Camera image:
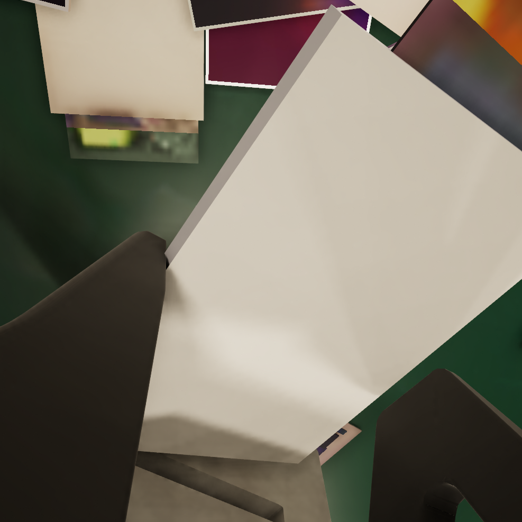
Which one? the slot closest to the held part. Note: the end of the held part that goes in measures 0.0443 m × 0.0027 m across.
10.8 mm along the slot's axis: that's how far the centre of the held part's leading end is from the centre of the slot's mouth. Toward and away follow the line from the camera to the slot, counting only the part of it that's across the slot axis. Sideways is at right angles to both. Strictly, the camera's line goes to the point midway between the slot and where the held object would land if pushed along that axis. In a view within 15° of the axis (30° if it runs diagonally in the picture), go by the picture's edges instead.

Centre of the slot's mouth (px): (184, 474)
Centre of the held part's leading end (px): (189, 447)
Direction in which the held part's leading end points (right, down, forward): [-0.57, 0.68, 0.46]
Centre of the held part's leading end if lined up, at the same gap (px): (219, 439)
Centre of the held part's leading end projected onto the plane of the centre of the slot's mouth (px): (153, 485)

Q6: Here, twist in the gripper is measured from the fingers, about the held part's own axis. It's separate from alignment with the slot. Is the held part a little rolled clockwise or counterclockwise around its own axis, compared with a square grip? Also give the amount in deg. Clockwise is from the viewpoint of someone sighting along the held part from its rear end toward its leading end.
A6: 16.5 degrees counterclockwise

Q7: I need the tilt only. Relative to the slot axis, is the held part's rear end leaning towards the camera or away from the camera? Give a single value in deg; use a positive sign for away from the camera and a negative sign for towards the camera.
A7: -7.7

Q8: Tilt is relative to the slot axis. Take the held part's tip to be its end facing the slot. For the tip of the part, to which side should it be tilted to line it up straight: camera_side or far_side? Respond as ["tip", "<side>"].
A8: ["tip", "camera_side"]

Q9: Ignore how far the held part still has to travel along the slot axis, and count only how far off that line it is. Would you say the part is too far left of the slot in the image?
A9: Yes

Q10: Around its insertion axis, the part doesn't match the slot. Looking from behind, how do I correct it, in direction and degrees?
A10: Clockwise by 15.8°

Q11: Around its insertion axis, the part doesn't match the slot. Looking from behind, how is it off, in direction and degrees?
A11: Counter-clockwise by 15.8°

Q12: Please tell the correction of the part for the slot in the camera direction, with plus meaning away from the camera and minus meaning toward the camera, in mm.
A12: +6.6 mm

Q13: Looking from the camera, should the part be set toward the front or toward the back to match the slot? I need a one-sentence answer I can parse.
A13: It should be set toward the back.
